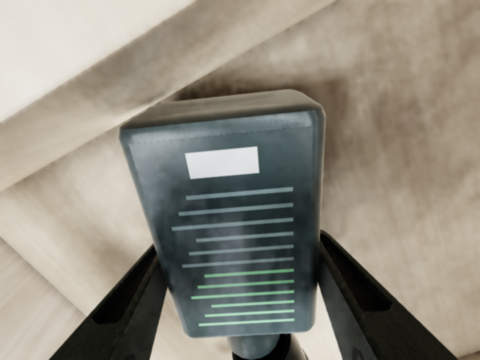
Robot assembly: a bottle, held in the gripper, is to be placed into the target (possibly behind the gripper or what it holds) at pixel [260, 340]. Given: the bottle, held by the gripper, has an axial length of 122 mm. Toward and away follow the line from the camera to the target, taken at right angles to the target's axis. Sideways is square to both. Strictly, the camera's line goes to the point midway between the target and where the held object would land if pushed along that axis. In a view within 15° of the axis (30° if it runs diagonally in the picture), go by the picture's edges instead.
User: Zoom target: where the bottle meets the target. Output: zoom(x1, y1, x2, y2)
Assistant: zoom(80, 90, 350, 360)
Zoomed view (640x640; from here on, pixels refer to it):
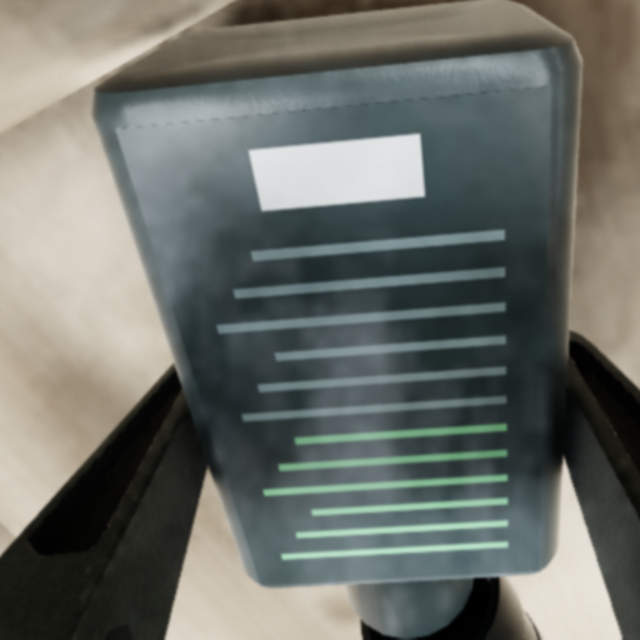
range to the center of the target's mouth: 16.6 cm
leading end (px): (407,567)
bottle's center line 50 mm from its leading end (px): (386,407)
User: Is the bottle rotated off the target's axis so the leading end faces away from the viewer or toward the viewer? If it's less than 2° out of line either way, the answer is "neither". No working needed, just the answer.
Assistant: away
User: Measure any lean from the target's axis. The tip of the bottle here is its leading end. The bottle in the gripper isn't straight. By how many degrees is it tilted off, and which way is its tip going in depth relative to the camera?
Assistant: 14°, tip away from the camera
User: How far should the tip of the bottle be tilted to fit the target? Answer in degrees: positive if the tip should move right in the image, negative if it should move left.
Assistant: +17°
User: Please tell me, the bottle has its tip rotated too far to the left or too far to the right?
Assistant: Too far to the left.
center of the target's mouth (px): (427,594)
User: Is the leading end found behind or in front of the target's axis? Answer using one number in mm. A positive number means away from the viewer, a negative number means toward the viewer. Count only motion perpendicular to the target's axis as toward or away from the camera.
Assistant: 1.8
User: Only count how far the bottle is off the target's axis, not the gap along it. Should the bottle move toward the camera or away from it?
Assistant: toward
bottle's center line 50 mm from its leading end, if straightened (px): (298,418)
